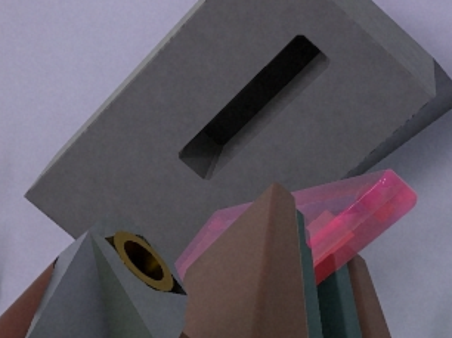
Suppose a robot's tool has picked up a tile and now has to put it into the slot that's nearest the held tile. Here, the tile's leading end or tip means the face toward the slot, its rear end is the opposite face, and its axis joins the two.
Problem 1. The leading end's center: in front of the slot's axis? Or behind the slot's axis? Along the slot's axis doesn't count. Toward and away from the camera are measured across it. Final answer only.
Behind

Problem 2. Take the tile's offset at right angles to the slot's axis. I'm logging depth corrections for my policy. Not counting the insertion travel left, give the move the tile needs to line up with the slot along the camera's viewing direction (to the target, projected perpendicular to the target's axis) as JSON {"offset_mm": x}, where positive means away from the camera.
{"offset_mm": -17.4}

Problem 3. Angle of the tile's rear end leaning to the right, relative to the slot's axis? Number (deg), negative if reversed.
-1

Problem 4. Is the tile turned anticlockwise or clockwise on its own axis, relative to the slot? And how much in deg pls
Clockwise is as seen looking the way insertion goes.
Clockwise, 1 degree

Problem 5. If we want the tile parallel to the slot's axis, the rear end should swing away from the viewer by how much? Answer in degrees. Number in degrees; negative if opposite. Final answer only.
1
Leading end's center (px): [226, 220]
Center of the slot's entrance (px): [251, 110]
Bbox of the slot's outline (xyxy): [175, 31, 333, 182]
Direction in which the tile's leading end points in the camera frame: [0.17, -0.35, 0.92]
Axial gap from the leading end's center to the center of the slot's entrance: 16.8 mm
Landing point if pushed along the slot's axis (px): [239, 182]
